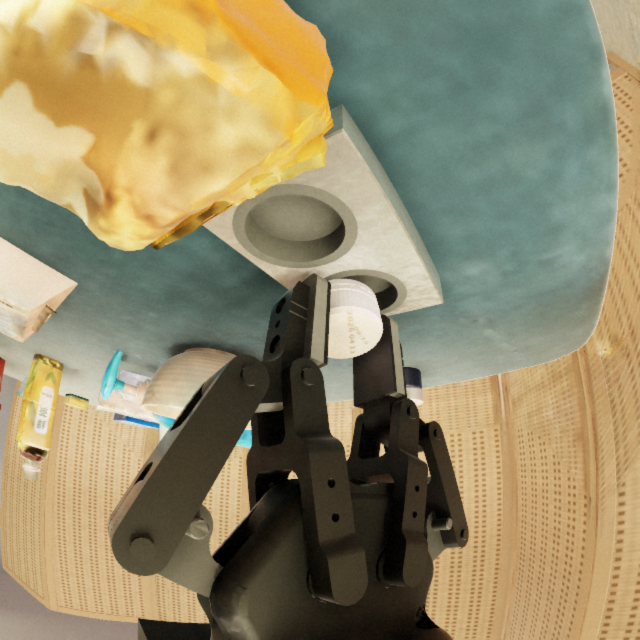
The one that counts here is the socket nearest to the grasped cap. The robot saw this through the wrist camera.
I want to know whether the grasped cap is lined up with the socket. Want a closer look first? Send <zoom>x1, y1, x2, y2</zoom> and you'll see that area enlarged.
<zoom>270, 190, 450, 370</zoom>
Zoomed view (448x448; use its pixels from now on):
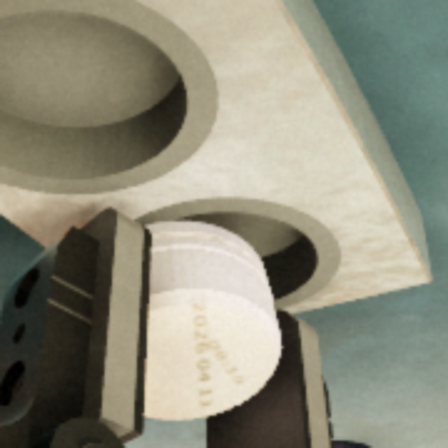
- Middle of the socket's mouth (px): (223, 265)
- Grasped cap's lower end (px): (173, 291)
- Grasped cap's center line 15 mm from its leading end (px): (180, 357)
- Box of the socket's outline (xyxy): [128, 212, 317, 308]
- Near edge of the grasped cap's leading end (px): (167, 220)
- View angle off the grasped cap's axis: 46°
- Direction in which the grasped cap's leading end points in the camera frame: [-0.04, -0.74, 0.67]
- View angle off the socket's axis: 60°
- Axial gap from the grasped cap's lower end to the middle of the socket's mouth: 5 mm
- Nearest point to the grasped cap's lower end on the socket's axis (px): (223, 291)
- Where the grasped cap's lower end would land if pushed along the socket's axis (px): (173, 265)
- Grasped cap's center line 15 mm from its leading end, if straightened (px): (171, 370)
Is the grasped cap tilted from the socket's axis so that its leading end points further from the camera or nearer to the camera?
Further
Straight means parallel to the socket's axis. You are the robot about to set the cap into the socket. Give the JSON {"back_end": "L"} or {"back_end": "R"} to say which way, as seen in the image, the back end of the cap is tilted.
{"back_end": "R"}
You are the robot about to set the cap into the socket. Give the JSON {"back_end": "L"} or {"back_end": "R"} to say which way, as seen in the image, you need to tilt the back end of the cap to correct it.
{"back_end": "L"}
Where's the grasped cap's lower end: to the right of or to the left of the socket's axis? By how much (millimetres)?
Left, 9 mm
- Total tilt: 17°
